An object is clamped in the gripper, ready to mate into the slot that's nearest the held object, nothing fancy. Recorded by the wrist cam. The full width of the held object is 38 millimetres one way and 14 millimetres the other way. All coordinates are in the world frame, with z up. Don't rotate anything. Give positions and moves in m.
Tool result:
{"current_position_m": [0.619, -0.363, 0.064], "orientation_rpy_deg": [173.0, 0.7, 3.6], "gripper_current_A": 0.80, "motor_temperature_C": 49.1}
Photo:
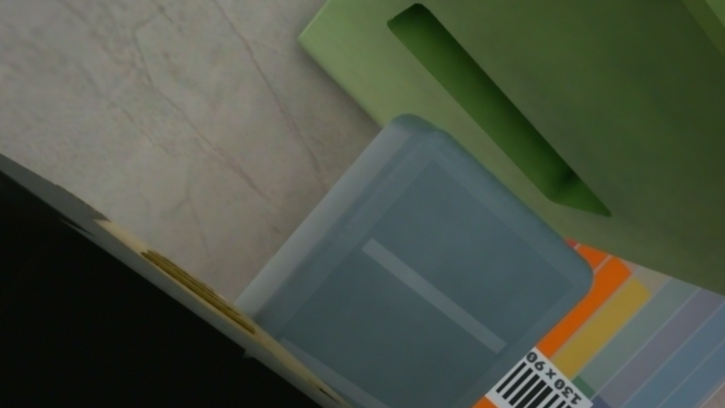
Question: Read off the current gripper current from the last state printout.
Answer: 0.80 A

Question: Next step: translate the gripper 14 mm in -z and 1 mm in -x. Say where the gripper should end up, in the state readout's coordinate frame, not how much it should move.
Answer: [0.618, -0.363, 0.050]
